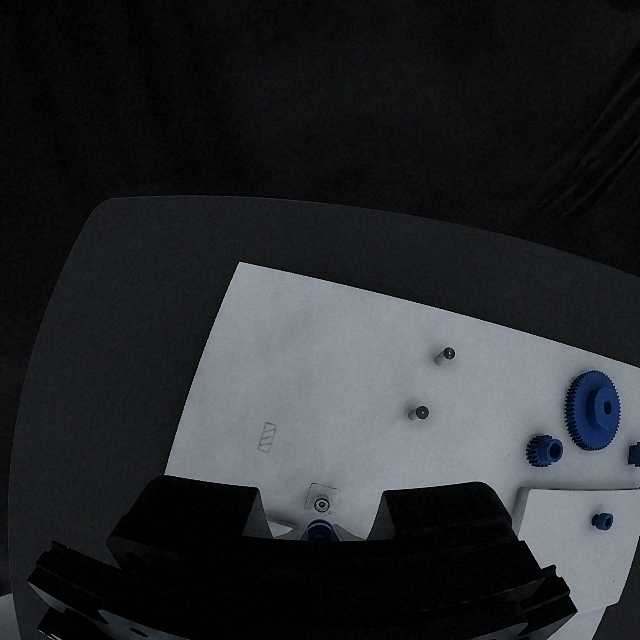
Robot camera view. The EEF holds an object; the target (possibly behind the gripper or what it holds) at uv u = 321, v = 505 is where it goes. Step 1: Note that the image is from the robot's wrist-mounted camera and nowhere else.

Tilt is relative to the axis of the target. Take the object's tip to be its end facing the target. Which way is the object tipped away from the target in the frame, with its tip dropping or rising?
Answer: dropping
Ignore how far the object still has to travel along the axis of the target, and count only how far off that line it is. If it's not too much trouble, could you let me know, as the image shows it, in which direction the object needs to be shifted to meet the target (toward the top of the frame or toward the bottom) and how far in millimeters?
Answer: Toward the top of the frame, 13 mm
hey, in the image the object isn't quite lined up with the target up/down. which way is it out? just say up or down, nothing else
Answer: down
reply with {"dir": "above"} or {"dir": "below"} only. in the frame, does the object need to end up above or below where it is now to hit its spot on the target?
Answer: {"dir": "above"}
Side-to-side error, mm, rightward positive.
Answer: -1 mm
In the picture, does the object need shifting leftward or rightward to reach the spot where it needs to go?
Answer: It needs shifting rightward.
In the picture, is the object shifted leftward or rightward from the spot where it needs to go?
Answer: It's shifted leftward.
